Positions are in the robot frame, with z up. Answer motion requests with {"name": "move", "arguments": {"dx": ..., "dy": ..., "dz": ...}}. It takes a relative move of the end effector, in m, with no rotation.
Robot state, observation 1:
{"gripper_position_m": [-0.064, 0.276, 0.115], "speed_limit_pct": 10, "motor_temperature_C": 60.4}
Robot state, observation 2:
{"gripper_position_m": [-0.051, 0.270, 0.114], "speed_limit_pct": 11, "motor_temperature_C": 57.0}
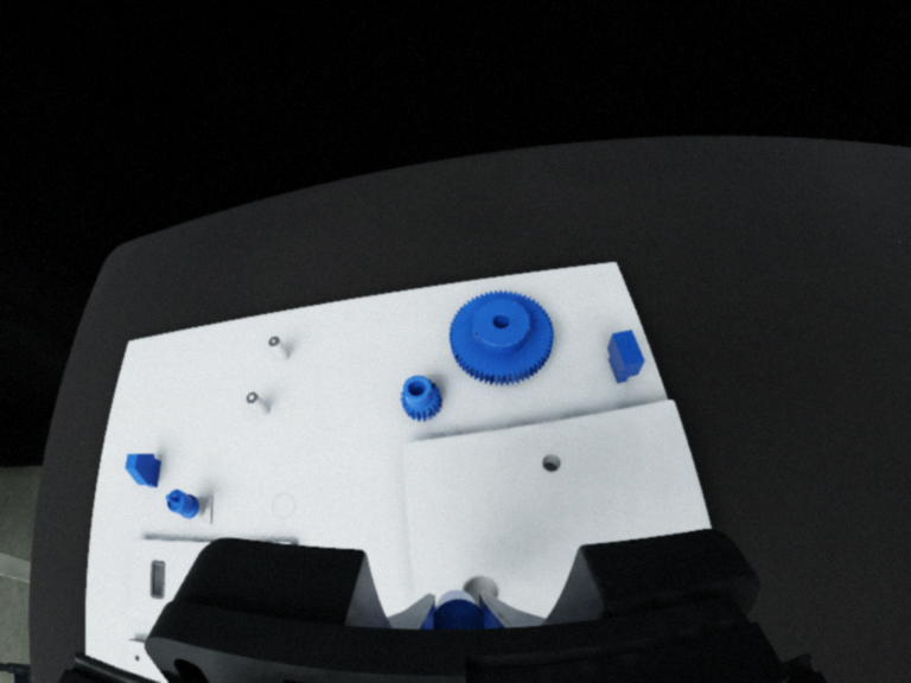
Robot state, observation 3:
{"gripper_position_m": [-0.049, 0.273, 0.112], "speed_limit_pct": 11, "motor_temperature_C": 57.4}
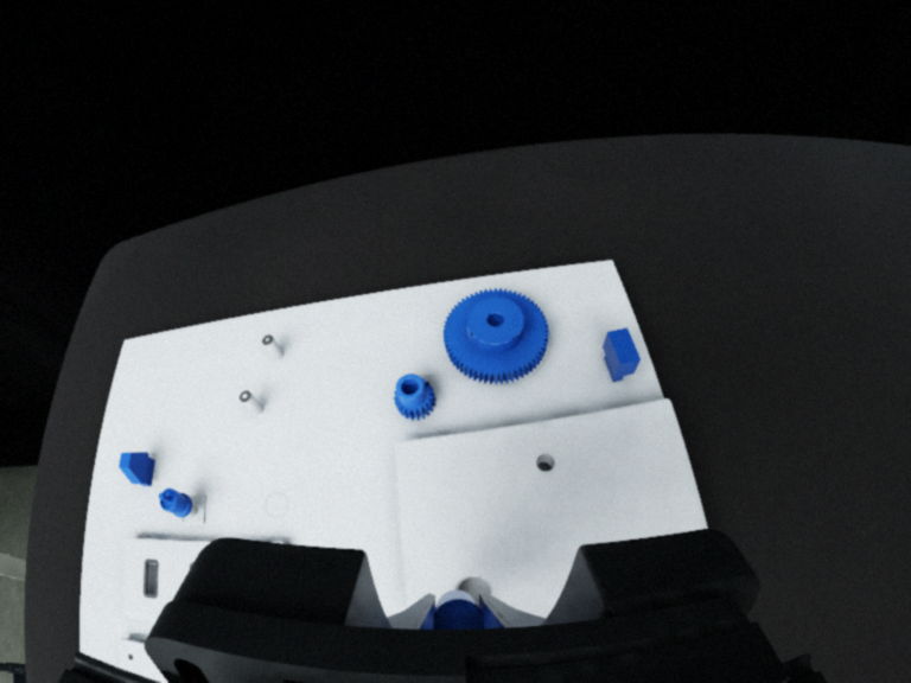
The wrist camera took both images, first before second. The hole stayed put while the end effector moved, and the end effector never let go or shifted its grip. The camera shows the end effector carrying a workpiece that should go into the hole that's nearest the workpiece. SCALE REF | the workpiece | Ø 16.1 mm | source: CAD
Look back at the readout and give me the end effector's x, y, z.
[-0.049, 0.273, 0.112]

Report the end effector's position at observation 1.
[-0.064, 0.276, 0.115]

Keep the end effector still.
{"name": "move", "arguments": {"dx": 0.000, "dy": 0.000, "dz": 0.000}}
